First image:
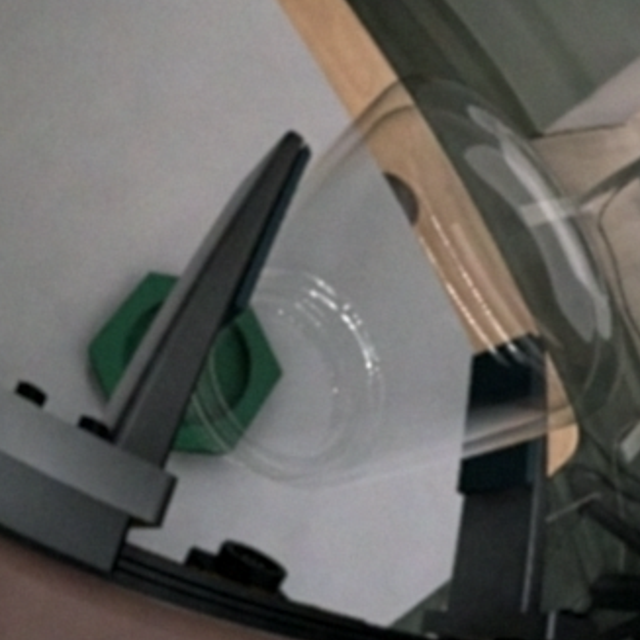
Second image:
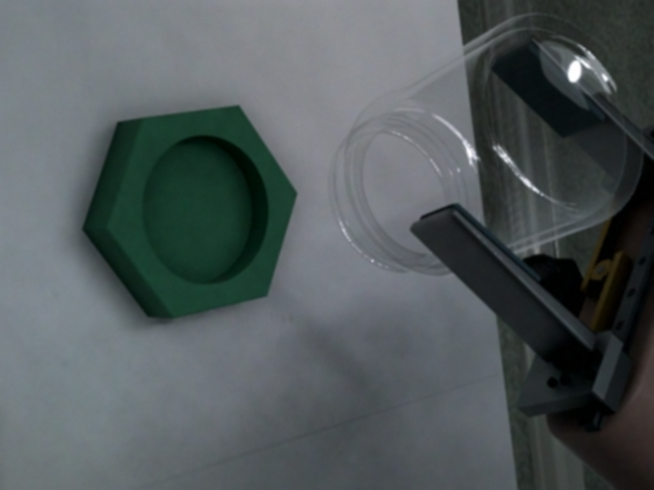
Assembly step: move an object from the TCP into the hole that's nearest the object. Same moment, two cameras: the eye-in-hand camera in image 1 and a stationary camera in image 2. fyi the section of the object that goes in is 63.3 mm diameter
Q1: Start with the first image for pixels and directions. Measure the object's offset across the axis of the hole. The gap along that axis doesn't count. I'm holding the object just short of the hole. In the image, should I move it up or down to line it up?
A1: up

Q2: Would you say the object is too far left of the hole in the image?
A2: No

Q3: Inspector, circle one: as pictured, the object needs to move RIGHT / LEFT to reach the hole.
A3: Left

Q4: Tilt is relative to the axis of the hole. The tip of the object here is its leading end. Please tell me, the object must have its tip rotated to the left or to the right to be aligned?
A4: To the right.

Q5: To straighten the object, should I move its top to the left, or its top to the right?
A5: Top to the left

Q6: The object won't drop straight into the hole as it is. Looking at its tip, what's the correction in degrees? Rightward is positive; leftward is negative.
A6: +12.2°

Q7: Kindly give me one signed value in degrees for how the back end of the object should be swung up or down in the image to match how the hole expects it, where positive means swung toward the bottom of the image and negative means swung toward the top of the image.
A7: +7.7°

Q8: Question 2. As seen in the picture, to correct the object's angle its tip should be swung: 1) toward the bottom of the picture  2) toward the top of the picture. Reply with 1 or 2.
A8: 2
